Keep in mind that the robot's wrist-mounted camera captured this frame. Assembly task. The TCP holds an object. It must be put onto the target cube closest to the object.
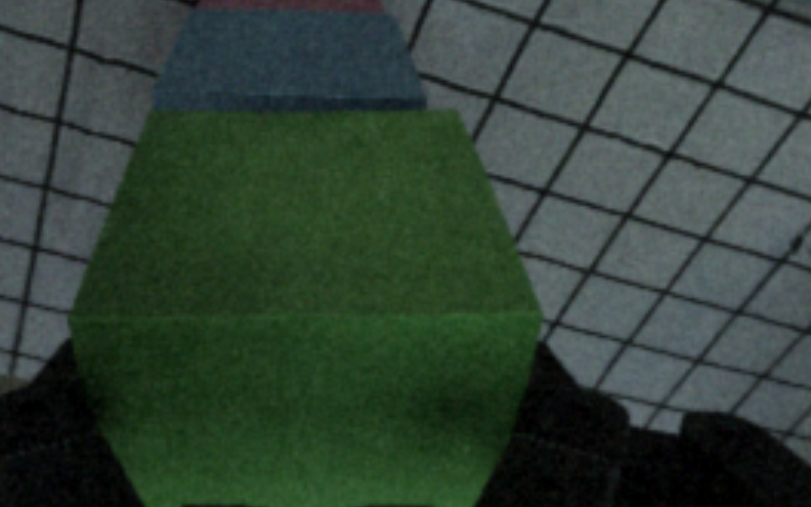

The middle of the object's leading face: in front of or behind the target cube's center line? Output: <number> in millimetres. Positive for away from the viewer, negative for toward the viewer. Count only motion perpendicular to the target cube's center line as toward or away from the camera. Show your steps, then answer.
Leading end at [304, 229], target cube at [286, 214]
Gap along the axis ≈ 12.3 mm
Pushed straight on, it lands at [304, 203]
Its miss has a component of 10.7 px toward the viewer
Scale that way ≈ 3.03 px/mm
Offset = 10.7 / 3.03 = 3.5 mm
Answer: -3.5

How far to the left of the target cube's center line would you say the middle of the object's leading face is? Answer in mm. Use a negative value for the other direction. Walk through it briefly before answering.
Leading end at [304, 229], target cube at [286, 214]
Gap along the axis ≈ 12.3 mm
Pushed straight on, it lands at [304, 203]
Its miss has a component of 17.9 px to the right
Scale that way ≈ 3.61 px/mm
Offset = 17.9 / 3.61 = 5.0 mm
Answer: -5.0
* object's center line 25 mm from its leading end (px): [305, 292]
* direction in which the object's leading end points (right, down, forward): [-0.02, -0.54, 0.84]
